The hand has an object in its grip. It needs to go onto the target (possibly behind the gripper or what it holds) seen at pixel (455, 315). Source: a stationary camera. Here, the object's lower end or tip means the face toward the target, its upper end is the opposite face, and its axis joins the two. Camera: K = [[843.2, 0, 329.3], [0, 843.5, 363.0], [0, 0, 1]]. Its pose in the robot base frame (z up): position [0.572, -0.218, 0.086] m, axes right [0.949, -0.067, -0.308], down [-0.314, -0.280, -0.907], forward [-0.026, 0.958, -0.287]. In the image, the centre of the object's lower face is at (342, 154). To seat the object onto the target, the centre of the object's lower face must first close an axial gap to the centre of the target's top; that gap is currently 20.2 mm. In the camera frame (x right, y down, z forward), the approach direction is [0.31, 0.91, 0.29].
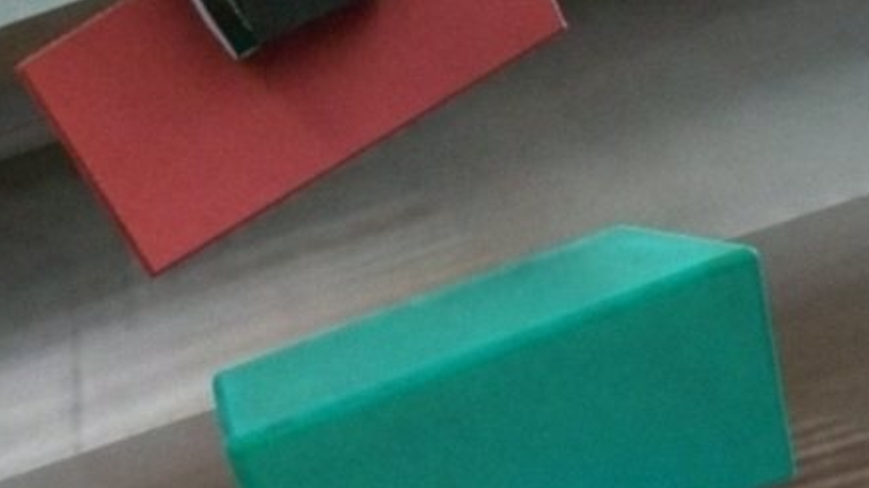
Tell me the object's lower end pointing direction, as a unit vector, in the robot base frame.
[0.21, -0.01, -0.98]
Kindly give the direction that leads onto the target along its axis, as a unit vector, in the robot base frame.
[0.00, 0.00, -1.00]
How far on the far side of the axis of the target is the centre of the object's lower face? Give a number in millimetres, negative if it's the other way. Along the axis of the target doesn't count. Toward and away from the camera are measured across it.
24.8
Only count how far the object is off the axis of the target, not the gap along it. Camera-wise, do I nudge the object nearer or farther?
nearer
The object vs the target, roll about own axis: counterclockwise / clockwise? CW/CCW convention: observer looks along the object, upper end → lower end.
Clockwise
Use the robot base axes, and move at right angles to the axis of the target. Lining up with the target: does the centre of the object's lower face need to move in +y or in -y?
-y
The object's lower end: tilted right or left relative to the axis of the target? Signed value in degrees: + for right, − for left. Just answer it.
12
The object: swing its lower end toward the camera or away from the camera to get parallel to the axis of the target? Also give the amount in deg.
Toward, 1°
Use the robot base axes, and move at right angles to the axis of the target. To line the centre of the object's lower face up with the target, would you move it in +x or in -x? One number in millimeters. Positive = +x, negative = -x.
5.5
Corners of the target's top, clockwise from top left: (206, 373), (622, 220), (766, 242), (220, 448)
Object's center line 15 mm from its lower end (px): (288, 56)
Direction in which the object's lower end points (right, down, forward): [0.50, 0.82, 0.27]
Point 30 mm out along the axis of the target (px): (381, 59)
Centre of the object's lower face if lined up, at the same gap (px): (407, 148)
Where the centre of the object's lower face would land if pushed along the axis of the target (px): (384, 288)
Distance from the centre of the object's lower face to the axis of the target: 26.0 mm
